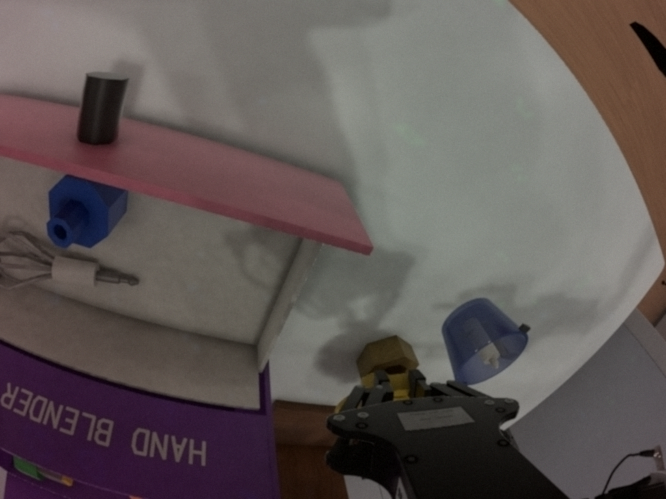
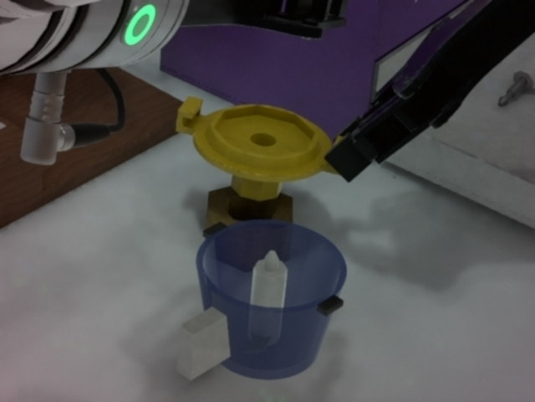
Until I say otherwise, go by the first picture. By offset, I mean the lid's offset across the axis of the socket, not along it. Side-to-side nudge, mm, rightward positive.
13.5 mm
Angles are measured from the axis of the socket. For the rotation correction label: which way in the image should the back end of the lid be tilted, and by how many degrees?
Right, 3.6°
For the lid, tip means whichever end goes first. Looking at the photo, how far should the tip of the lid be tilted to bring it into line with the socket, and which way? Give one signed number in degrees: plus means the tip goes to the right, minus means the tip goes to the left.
-3.6°
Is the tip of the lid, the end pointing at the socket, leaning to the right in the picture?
Yes
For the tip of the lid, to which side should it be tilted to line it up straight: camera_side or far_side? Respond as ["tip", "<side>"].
["tip", "camera_side"]
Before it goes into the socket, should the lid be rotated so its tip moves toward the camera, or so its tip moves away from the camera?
It should be rotated so its tip moves toward the camera.
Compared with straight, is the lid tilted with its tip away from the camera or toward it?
It's tilted with its tip away from the camera.
